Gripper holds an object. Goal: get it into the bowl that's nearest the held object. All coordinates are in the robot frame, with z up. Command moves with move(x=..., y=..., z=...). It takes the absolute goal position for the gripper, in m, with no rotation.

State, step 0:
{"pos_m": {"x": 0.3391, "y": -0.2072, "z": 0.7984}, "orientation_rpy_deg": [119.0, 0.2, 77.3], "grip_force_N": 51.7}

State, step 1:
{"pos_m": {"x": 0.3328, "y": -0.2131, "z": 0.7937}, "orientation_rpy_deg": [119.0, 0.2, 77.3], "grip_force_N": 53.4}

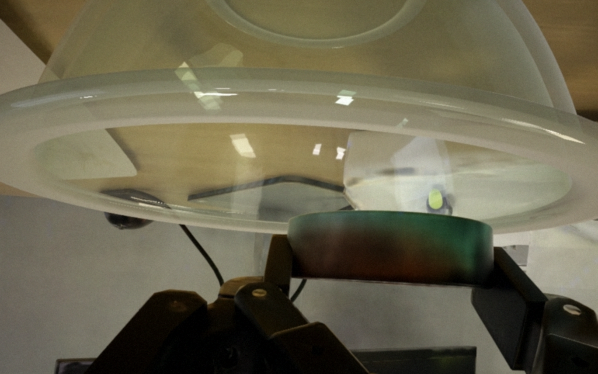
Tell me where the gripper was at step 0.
{"x": 0.3391, "y": -0.2072, "z": 0.7984}
